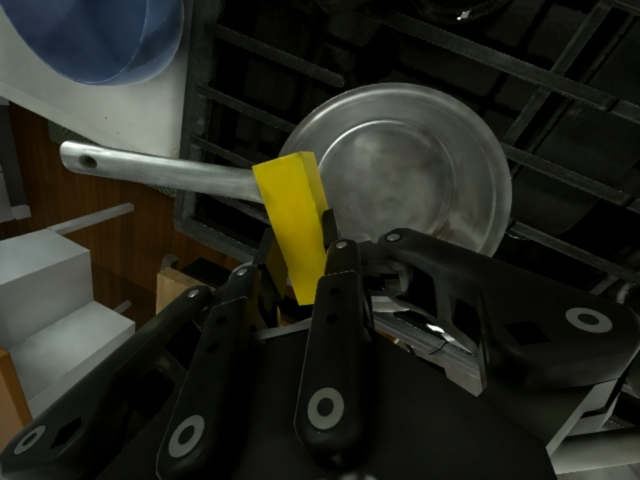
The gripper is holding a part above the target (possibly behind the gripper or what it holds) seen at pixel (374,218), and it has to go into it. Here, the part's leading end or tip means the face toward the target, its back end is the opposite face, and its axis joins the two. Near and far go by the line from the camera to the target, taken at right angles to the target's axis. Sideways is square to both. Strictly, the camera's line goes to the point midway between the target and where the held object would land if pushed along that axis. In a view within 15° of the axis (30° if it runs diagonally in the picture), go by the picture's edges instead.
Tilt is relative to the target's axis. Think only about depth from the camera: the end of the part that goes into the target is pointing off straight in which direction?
Away from the camera
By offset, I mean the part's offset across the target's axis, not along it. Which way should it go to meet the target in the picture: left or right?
Right
